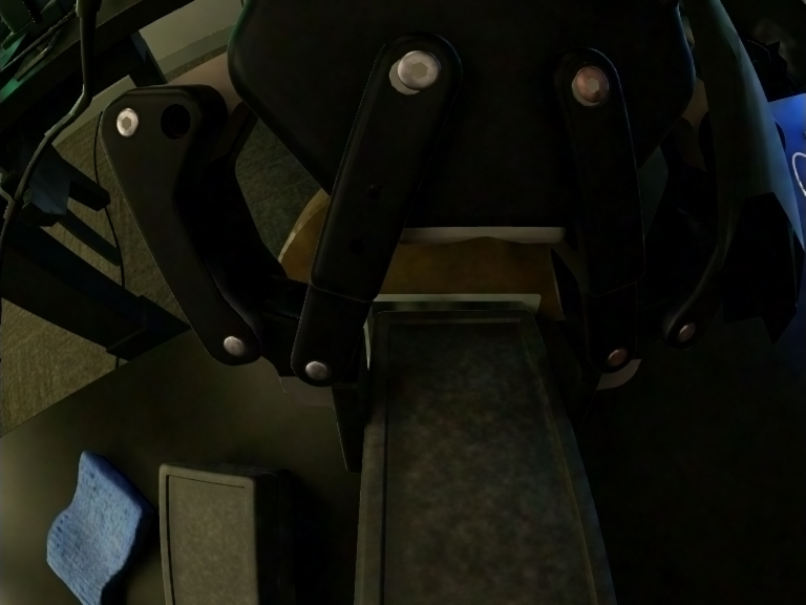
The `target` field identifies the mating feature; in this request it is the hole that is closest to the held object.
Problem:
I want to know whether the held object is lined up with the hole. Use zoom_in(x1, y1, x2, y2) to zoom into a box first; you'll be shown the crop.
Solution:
zoom_in(110, 115, 600, 605)
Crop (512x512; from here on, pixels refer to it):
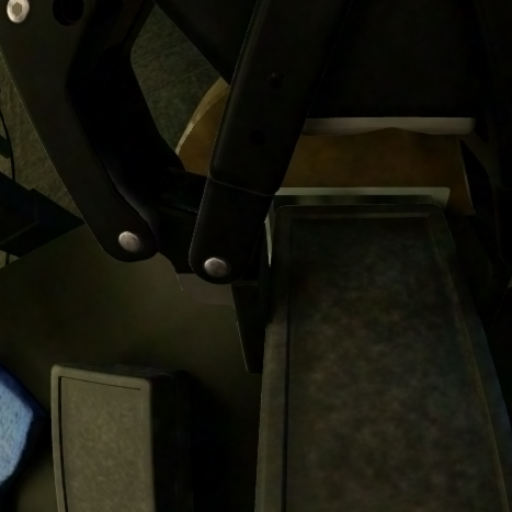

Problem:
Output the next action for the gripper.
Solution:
Shift the held object 2.3 mm left. Then push it straight in.

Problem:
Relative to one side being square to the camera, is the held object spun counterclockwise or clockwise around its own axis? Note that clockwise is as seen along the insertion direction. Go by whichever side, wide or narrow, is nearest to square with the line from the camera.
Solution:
clockwise
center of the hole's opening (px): (349, 228)
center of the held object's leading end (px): (356, 234)
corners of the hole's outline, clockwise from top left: (266, 195), (433, 194), (418, 256), (273, 258)
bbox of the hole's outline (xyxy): [266, 194, 433, 258]
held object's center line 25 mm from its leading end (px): (364, 294)
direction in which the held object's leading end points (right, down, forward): [0.00, -0.63, 0.78]
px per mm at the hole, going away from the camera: 2.1
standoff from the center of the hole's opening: 3.2 mm
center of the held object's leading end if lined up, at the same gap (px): (350, 235)
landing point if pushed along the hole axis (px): (356, 227)
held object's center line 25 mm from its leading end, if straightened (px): (363, 294)
